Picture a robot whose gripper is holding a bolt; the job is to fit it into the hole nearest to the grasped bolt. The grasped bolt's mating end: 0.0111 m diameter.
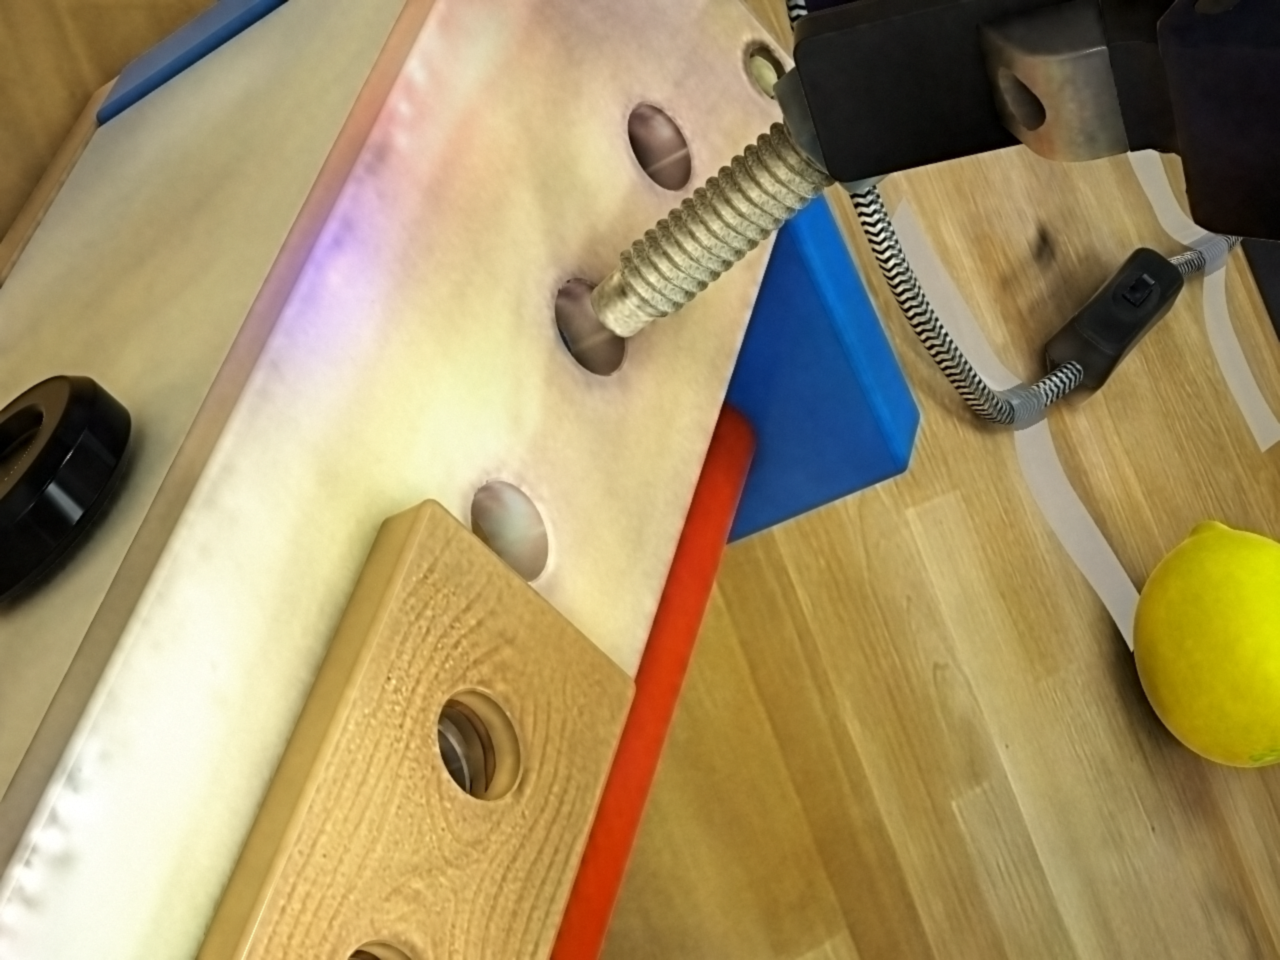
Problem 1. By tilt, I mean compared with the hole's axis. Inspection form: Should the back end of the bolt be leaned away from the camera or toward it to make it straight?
The back end should be leaned 9° toward the camera.
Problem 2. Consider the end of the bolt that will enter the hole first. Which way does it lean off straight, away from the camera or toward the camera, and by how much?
Toward the camera, 9°
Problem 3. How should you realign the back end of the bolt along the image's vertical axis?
Tilt it down
